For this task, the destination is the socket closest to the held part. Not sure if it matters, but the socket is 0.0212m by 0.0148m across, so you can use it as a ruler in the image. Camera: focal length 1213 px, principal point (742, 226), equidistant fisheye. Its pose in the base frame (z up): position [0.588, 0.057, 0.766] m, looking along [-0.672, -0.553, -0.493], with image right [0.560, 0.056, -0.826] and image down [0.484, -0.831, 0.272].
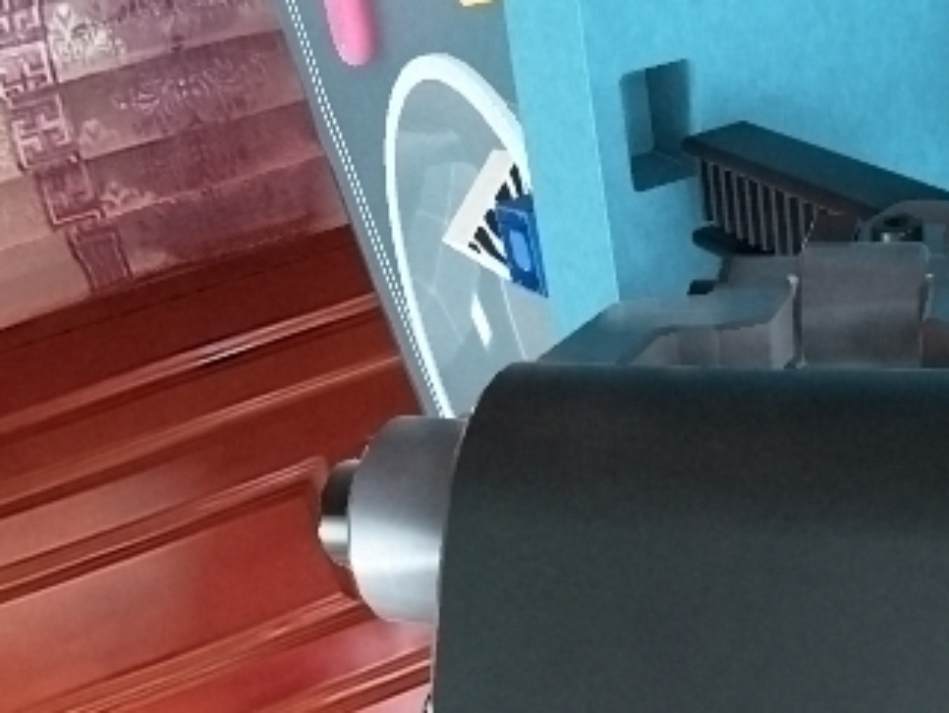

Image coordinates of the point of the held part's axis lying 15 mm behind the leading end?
(766, 202)

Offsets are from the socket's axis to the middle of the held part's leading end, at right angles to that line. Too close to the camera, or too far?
Too far.

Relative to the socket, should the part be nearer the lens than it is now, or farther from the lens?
Nearer

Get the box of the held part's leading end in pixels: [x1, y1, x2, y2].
[677, 117, 753, 246]

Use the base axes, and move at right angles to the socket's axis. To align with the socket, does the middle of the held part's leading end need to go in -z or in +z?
+z

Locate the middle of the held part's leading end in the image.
(716, 181)

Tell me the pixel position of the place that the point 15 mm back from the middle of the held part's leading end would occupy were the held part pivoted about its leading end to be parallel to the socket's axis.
(765, 202)

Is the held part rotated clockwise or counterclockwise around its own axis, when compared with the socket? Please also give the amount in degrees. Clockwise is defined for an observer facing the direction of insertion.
0.1° clockwise

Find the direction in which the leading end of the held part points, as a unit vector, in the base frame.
[-0.97, -0.25, 0.01]

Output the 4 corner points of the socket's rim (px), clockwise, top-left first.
(618, 75), (694, 56), (706, 172), (633, 194)

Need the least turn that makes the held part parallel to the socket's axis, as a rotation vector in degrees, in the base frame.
[0, -1, 0]

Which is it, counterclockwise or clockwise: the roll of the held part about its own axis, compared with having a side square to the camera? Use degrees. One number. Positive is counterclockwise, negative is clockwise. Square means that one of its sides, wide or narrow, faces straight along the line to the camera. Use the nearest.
+34.1

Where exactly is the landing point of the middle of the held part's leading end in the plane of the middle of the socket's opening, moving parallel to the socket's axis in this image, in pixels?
(711, 179)

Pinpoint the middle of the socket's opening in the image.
(663, 125)

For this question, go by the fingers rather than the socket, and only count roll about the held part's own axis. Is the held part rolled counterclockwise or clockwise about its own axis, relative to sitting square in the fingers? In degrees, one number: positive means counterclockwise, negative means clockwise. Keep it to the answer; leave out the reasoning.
+0.5

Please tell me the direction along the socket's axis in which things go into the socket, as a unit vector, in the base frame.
[-0.97, -0.25, 0.00]

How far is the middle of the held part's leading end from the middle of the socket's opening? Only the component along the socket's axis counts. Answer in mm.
2 mm
